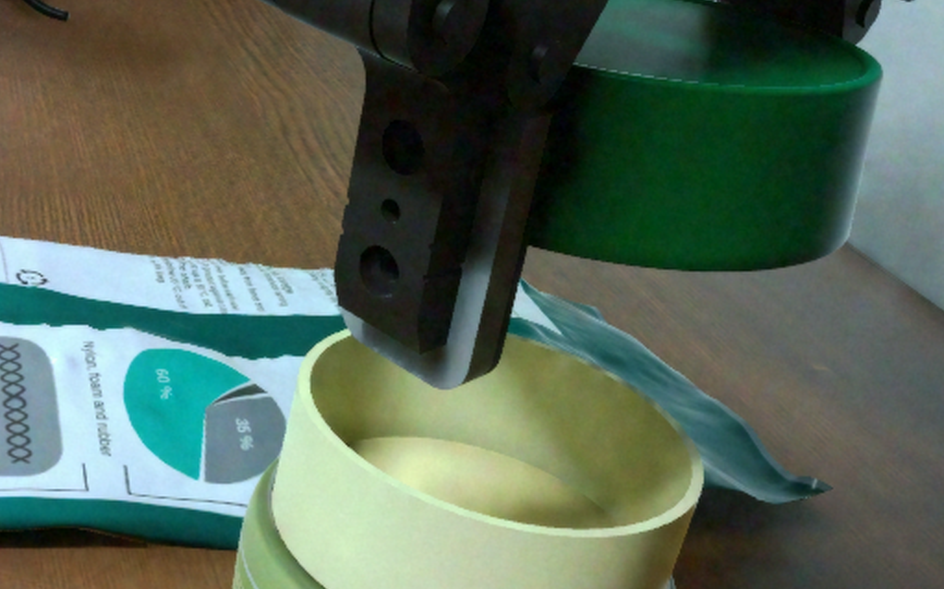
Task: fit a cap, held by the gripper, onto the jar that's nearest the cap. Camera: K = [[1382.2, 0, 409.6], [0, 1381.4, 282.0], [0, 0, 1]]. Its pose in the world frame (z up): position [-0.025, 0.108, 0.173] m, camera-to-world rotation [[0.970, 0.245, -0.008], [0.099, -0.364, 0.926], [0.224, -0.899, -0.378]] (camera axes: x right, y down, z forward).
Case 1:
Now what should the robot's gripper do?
Swing the cap's top 6° to the right, pivoting on its bottom. Shift the cap 5 mm to the left and 8 mm toward the viewer. Then guide it straight on.
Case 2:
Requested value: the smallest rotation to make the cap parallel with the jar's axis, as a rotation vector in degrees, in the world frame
[0, 6, 0]
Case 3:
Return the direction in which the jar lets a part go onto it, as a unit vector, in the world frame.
[0.00, 0.00, -1.00]
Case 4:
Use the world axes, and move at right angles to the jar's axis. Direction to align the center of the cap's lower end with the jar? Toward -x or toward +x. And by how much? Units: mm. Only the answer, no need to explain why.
-x, 6 mm
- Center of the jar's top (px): (501, 415)
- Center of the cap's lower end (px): (605, 180)
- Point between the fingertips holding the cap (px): (575, 294)
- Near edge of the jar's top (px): (468, 518)
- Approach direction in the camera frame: [-0.22, 0.90, 0.38]
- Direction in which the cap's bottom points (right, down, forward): [-0.12, 0.92, 0.38]
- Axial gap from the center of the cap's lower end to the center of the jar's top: 37 mm
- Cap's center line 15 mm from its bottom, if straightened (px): (635, 80)
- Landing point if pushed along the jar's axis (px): (539, 402)
